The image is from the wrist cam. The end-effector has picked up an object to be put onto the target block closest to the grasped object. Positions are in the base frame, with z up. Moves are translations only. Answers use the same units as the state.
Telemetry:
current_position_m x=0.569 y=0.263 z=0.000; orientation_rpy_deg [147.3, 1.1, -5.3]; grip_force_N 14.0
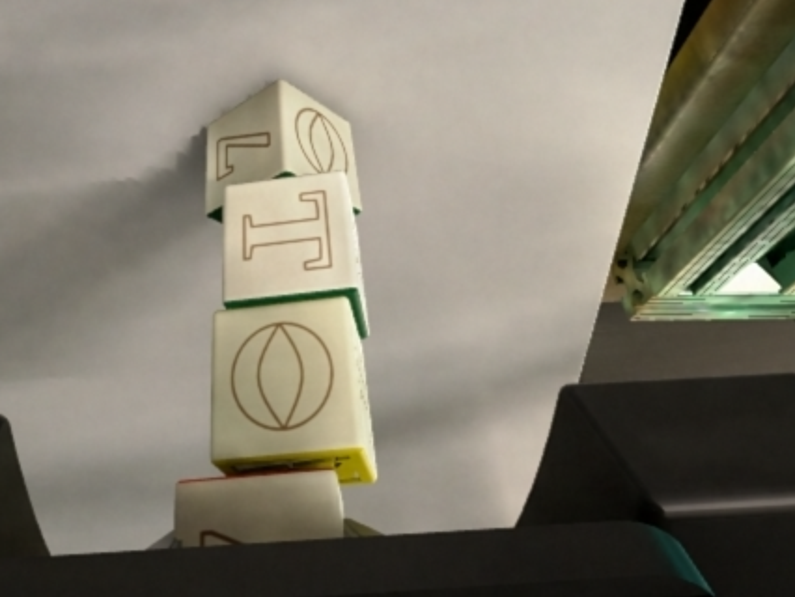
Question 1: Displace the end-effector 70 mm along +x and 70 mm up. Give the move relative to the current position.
x=0.070 y=0.000 z=0.070
